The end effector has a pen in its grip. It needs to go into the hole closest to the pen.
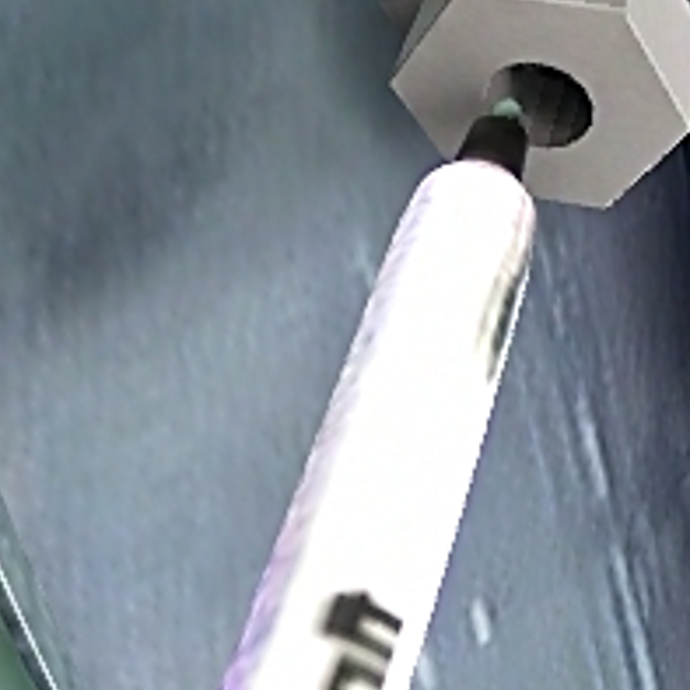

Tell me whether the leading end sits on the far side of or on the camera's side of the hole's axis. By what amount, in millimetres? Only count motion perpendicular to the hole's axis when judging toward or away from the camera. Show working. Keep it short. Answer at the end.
Leading end at (509, 103), hole at (537, 106)
Gap along the axis ≈ 0.1 mm
Pushed straight in, it lands at (510, 102)
Its miss has a component of 4.3 px away from the camera
Scale that way ≈ 5.41 px/mm
Offset = 4.3 / 5.41 = 0.8 mm
So: 0.8 mm to the far side
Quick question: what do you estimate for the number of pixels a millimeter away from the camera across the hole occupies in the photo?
5.4
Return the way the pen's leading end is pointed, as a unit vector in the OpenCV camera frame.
[0.27, -0.67, 0.70]
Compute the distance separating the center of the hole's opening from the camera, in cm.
15.4 cm
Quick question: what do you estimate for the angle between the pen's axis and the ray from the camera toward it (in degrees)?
44
